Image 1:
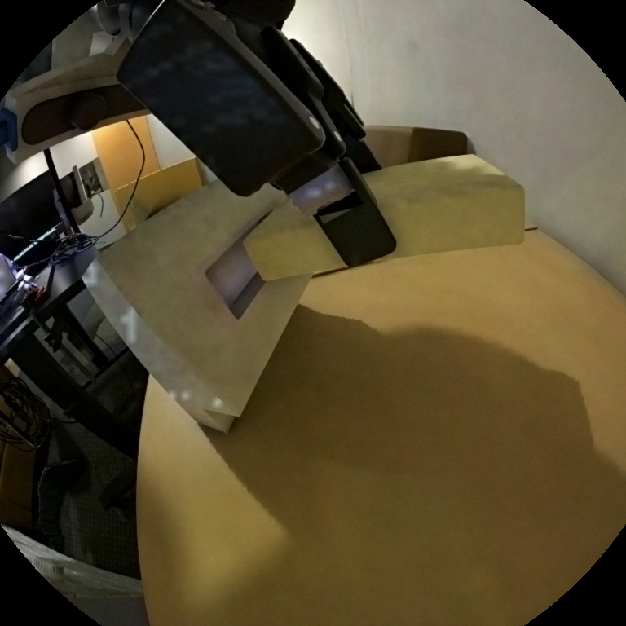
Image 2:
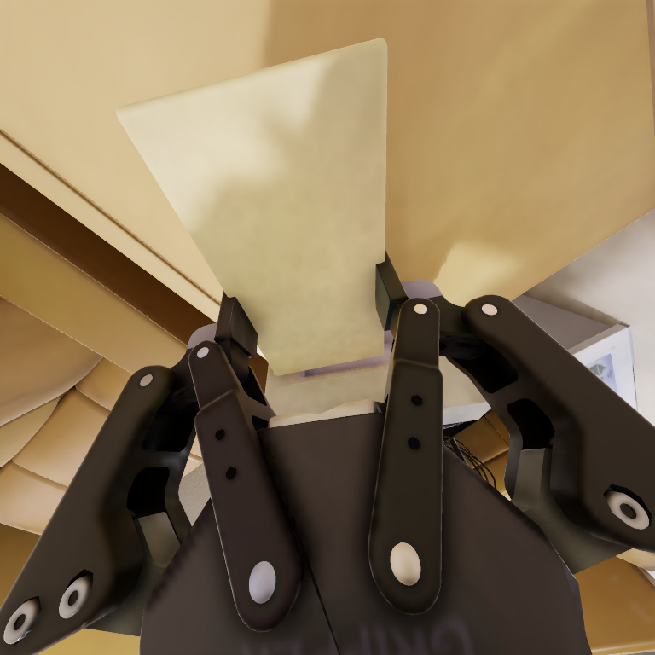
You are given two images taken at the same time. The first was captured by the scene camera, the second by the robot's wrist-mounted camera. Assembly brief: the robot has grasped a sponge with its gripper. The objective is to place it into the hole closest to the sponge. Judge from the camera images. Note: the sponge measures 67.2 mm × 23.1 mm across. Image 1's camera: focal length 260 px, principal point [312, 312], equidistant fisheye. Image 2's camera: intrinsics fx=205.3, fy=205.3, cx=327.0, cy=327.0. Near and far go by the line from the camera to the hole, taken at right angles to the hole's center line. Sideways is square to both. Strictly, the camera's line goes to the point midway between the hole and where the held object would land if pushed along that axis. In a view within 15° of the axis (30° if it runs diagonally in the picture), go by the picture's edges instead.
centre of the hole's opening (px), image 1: [257, 255]
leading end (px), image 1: [278, 230]
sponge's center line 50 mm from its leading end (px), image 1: [366, 208]
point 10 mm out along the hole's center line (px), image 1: [271, 250]
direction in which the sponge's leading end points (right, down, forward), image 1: [-0.89, 0.09, 0.44]
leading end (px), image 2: [327, 352]
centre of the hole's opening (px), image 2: [351, 351]
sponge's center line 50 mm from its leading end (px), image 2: [309, 286]
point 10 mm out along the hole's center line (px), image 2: [350, 342]
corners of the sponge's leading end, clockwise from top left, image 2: [278, 349], [373, 330], [384, 356], [275, 377]
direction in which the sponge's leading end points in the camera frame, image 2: [0.18, 0.72, 0.67]
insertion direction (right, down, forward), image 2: [0.15, 0.68, 0.72]
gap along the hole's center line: 9 mm
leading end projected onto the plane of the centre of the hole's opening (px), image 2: [329, 360]
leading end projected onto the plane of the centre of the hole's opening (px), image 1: [265, 235]
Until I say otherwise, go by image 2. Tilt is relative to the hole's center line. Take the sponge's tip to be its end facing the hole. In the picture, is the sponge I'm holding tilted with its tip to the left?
No
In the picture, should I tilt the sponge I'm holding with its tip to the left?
Yes
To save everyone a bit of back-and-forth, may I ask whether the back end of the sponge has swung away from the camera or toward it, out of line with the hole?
Away
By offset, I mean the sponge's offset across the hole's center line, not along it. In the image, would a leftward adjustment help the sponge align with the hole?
No
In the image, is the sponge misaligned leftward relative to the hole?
Yes
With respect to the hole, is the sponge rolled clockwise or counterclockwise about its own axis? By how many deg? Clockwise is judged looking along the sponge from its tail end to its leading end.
counterclockwise, 1 deg
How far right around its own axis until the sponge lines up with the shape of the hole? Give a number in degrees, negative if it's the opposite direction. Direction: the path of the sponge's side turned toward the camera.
-1
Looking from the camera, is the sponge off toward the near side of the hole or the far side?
Near side
